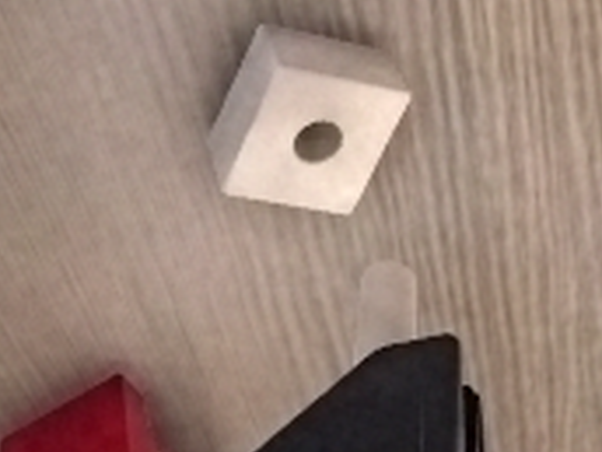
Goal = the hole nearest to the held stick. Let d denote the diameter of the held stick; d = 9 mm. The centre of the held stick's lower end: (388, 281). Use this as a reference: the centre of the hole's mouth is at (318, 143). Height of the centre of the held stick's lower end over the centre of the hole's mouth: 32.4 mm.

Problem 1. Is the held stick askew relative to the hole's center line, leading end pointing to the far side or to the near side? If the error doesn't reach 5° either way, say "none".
far side
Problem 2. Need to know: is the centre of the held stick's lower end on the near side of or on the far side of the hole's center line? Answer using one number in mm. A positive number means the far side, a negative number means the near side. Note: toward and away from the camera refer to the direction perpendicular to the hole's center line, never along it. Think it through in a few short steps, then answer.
Leading end at (388, 281), hole at (318, 143)
Gap along the axis ≈ 32.4 mm
Pushed straight in, it lands at (335, 158)
Its miss has a component of 20.9 px to the far side
Scale that way ≈ 3.98 px/mm
Offset = 20.9 / 3.98 = 5.3 mm
Answer: 5.3
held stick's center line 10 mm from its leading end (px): (386, 327)
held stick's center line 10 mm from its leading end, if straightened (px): (409, 328)
